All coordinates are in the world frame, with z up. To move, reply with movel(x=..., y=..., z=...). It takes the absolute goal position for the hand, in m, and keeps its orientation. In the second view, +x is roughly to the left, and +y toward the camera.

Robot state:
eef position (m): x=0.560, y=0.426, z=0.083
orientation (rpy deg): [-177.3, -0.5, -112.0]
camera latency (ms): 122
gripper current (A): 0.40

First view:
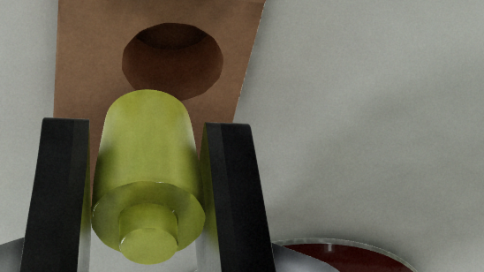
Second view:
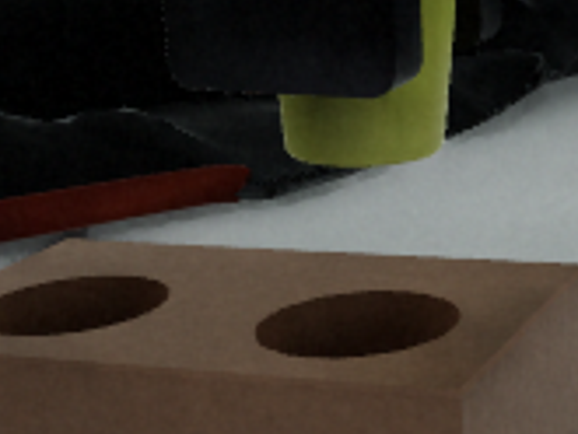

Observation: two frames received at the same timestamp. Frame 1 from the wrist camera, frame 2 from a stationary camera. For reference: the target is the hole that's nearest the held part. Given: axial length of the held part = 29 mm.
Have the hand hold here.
movel(x=0.560, y=0.426, z=0.083)
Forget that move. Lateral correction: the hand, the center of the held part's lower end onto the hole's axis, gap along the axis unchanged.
movel(x=0.562, y=0.431, z=0.083)
